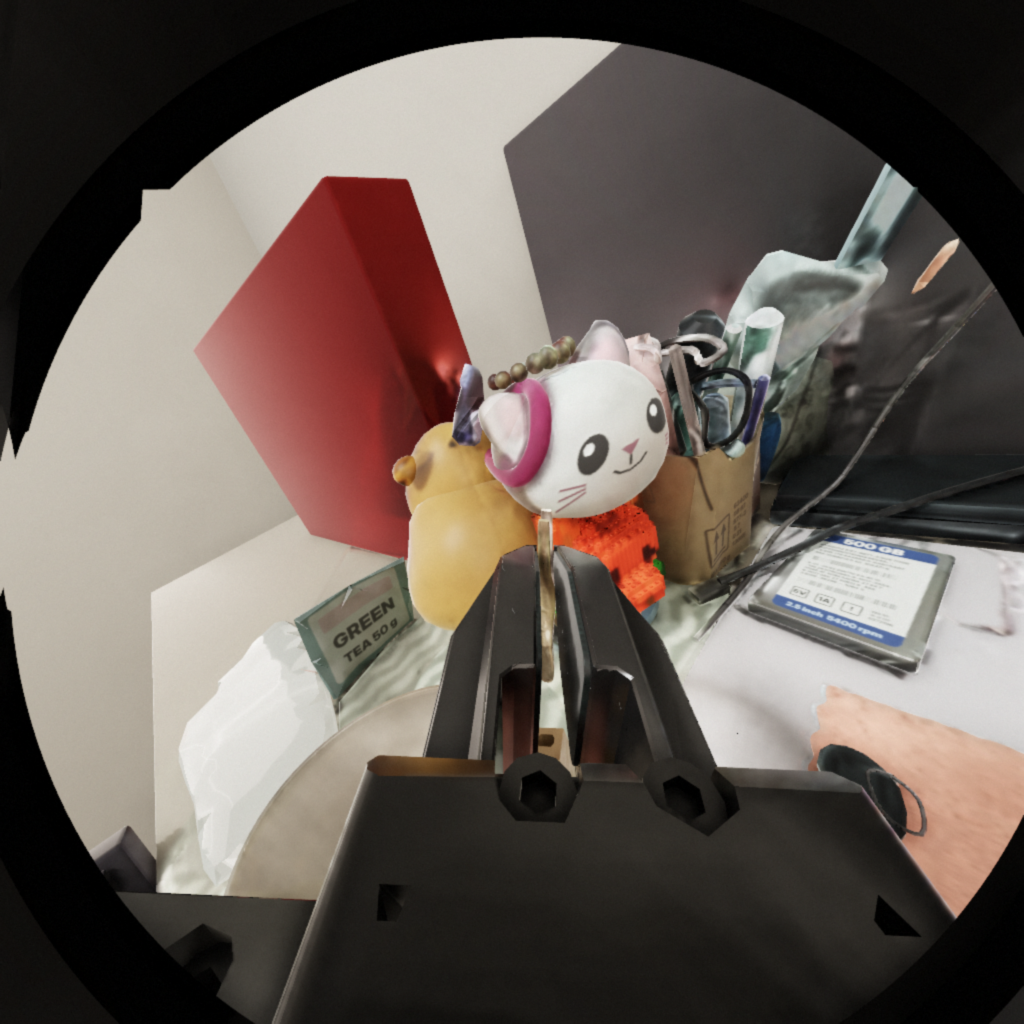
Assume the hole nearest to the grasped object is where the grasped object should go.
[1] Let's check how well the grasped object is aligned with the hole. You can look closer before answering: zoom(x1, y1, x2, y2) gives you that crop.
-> zoom(450, 600, 640, 790)
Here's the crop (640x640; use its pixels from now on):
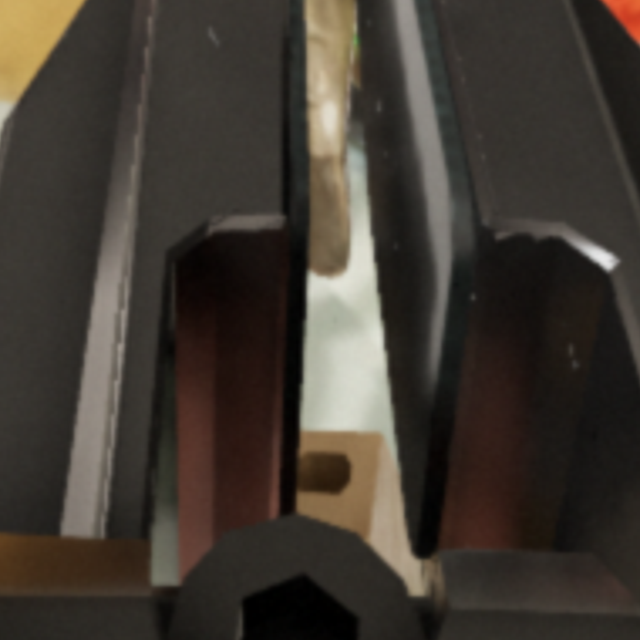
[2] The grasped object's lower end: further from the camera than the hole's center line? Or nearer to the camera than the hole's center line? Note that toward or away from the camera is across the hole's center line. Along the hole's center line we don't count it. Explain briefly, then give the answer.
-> Lower end at (326,270), hole at (322,472)
Gap along the axis ≈ 28.6 mm
Pushed straight in, it lands at (384,414)
Its miss has a component of 23.4 px further from the camera
Scale that way ≈ 7.22 px/mm
Offset = 23.4 / 7.22 = 3.2 mm
Answer: Further
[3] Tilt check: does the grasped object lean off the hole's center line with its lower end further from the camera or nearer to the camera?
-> Further
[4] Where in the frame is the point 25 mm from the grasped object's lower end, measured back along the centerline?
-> (325,163)
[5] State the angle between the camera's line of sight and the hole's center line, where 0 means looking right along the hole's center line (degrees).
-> 35°
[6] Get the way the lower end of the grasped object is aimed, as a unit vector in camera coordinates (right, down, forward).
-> [0.06, 0.76, 0.65]
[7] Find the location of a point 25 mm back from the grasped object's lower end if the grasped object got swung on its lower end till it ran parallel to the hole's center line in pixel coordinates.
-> (267,125)
